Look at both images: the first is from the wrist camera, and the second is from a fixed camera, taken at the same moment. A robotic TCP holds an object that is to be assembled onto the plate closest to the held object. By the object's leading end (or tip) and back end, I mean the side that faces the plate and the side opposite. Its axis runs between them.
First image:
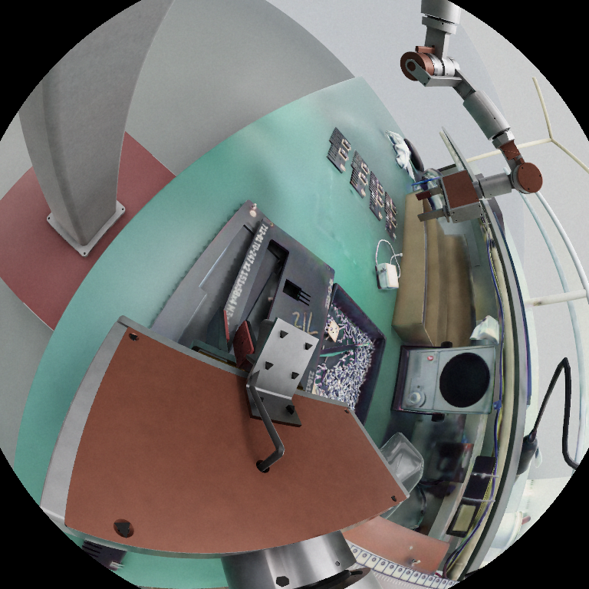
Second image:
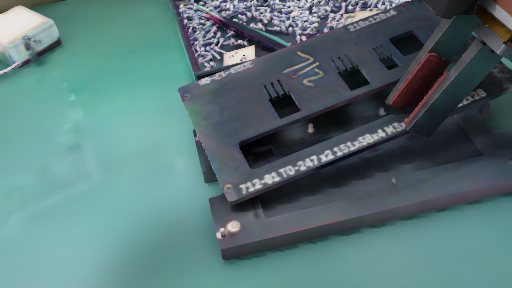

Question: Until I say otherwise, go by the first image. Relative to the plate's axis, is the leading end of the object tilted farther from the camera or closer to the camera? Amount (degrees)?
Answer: 1° farther
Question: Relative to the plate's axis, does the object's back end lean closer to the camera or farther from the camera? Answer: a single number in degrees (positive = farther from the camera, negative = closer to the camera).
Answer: -1
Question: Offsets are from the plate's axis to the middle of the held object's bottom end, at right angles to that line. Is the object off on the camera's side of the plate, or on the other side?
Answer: the other side
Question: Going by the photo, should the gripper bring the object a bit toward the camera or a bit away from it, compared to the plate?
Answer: A bit toward the camera, 29.0 mm.
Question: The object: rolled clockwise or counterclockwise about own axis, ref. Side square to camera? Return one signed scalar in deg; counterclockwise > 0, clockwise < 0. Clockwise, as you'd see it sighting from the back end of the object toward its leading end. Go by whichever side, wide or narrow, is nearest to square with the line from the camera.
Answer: -35
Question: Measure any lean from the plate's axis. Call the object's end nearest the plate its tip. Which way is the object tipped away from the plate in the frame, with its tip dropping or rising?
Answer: dropping
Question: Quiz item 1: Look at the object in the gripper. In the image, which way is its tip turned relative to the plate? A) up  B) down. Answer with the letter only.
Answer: B
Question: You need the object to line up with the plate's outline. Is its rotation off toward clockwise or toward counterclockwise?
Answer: It's off toward counterclockwise.
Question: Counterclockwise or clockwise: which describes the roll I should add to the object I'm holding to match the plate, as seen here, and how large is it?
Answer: Clockwise, 8°.
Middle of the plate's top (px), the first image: (240, 301)
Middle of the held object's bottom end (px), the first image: (278, 324)
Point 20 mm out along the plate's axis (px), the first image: (250, 299)
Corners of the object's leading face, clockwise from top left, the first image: (262, 218), (333, 271), (299, 436), (187, 411)
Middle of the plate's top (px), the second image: (355, 148)
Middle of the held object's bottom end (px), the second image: (340, 89)
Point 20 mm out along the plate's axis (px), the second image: (354, 126)
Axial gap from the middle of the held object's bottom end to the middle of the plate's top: 0.0214 m
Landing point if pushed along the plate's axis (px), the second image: (341, 113)
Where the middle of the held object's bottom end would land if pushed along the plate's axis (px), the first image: (266, 325)
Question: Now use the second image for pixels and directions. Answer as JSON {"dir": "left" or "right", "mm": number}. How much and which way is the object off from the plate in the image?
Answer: {"dir": "left", "mm": 9.0}
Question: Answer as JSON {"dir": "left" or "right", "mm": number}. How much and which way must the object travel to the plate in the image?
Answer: {"dir": "right", "mm": 9.0}
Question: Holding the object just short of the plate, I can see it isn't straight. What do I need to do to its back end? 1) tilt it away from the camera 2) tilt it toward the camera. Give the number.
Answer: 1
